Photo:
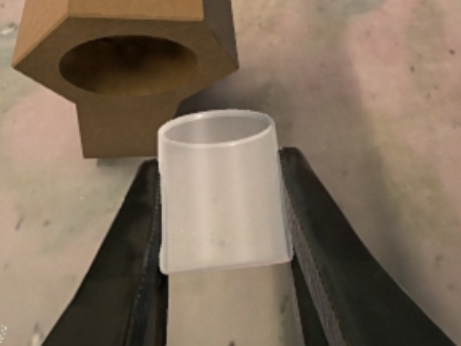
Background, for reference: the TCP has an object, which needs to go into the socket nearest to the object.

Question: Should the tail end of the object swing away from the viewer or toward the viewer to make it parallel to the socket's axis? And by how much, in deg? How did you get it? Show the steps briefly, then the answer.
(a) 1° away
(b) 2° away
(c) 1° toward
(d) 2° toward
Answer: If it were straight, the object would be seen about 72° from end-on
It's seen about 74° from end-on
Its tail end leans 74 - 72 = 2° away from the viewer, so its leading end points toward the viewer
=> d
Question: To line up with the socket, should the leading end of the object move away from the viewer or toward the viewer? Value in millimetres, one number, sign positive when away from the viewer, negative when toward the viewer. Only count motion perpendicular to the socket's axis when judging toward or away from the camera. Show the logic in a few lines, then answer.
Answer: Leading end at (216, 128), socket at (131, 69)
Gap along the axis ≈ 13.2 mm
Pushed straight in, it lands at (211, 72)
Its miss has a component of 7.7 px away from the viewer
Scale that way ≈ 1.86 px/mm
Offset = 7.7 / 1.86 = 4.1 mm
=> -4.1
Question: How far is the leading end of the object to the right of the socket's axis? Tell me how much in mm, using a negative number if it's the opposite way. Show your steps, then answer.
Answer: Leading end at (216, 128), socket at (131, 69)
Gap along the axis ≈ 13.2 mm
Pushed straight in, it lands at (211, 72)
Its miss has a component of 80.5 px to the right
Scale that way ≈ 4.32 px/mm
Offset = 80.5 / 4.32 = 18.6 mm
=> +18.6
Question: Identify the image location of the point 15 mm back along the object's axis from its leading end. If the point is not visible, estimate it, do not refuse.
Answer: (222, 205)
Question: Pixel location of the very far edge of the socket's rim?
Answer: (136, 96)
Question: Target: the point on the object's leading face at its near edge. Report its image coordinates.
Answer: (221, 109)
